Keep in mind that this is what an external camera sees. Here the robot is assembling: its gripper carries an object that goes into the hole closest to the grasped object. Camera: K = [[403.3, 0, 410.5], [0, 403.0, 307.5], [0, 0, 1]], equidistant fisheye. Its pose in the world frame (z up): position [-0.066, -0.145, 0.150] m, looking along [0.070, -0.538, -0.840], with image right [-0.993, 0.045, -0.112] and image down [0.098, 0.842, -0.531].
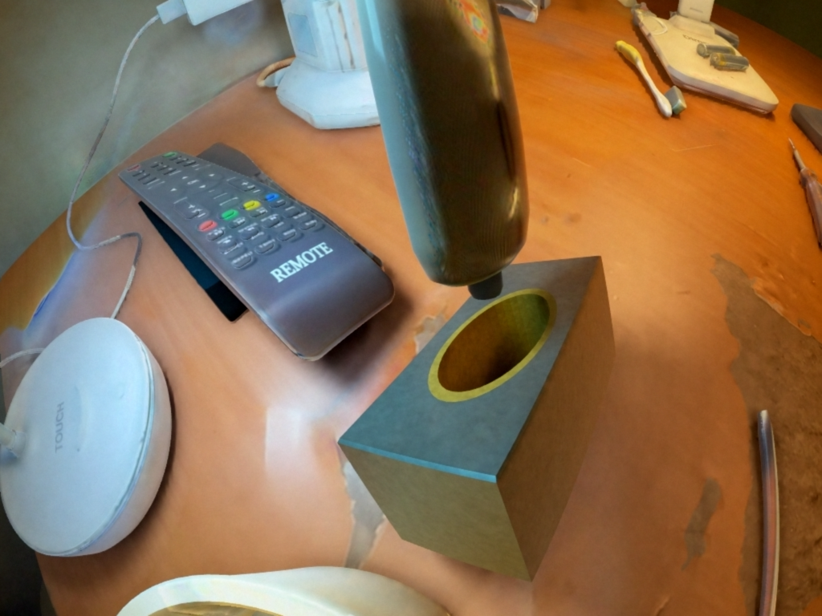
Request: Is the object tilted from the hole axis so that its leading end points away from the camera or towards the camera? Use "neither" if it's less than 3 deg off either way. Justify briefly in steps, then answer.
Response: If it were straight, the object would be seen about 67° from end-on
It's seen about 65° from end-on
Its tail end leans 67 - 65 = 2° towards the camera, so its leading end points away from the camera
Answer: neither

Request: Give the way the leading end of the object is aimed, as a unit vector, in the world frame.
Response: [-0.08, 0.52, -0.85]

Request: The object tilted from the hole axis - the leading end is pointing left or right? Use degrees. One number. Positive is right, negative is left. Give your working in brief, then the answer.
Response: Leading end at [486, 293]
50 mm back along its center line: [442, 47]
If it were straight, that would be at [403, 60]
The difference has a component of 40.9 px right
At about 5.38 px/mm, that's 40.9 / 5.38 = 7.6 mm
Its tail end leans asin(7.6 / 50) = 9° that way, so its leading end points left
Answer: -9
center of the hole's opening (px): [497, 335]
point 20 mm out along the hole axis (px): [470, 252]
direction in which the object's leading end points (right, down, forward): [0.20, 0.88, 0.43]
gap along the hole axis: 10.2 mm
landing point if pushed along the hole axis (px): [498, 333]
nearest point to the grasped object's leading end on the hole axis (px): [484, 294]
